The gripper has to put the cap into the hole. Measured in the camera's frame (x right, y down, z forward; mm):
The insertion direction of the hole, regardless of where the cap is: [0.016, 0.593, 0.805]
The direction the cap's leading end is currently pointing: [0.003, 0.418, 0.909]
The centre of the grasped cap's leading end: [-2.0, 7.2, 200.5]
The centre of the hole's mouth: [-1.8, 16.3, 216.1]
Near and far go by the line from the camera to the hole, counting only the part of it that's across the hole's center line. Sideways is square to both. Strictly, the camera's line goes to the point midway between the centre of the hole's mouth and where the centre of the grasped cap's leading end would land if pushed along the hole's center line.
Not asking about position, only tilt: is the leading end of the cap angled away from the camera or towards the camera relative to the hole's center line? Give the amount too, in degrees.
Away, 12°

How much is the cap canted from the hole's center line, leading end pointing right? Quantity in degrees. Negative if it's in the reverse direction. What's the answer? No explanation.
0

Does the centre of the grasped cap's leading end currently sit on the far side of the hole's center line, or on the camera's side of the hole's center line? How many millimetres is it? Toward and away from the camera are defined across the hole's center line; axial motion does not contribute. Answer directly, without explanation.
Camera's side, 1.9 mm
